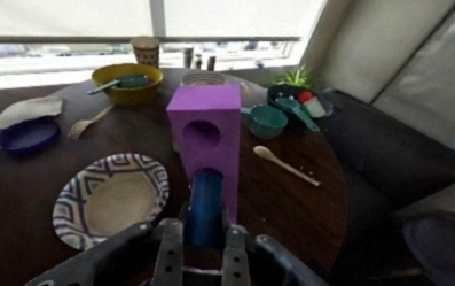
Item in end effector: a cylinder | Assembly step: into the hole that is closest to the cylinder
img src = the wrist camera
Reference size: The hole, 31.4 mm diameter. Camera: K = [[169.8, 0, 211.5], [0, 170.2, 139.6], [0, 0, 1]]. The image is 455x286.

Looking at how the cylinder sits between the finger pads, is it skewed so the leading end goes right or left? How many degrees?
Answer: 1 degree right
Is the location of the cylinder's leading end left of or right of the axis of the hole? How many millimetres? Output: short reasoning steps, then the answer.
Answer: Leading end at (208, 179), hole at (208, 176)
Gap along the axis ≈ 3.0 mm
Pushed straight in, it lands at (208, 176)
Its miss has a component of 0.4 px right
Scale that way ≈ 0.97 px/mm
Offset = 0.4 / 0.97 = 0.4 mm
Final answer: 0.4 mm right
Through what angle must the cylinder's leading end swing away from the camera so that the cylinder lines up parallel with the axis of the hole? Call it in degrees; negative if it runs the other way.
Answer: 9
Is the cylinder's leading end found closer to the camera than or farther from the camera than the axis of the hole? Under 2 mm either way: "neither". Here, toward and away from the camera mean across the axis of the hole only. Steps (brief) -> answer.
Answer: Leading end at (208, 179), hole at (208, 176)
Gap along the axis ≈ 3.0 mm
Pushed straight in, it lands at (208, 176)
Its miss has a component of 0.2 px closer to the camera
Scale that way ≈ 0.57 px/mm
Offset = 0.2 / 0.57 = 0.4 mm
Final answer: neither
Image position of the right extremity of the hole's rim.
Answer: (223, 178)
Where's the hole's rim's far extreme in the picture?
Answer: (207, 185)
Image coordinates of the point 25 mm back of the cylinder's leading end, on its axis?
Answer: (205, 204)
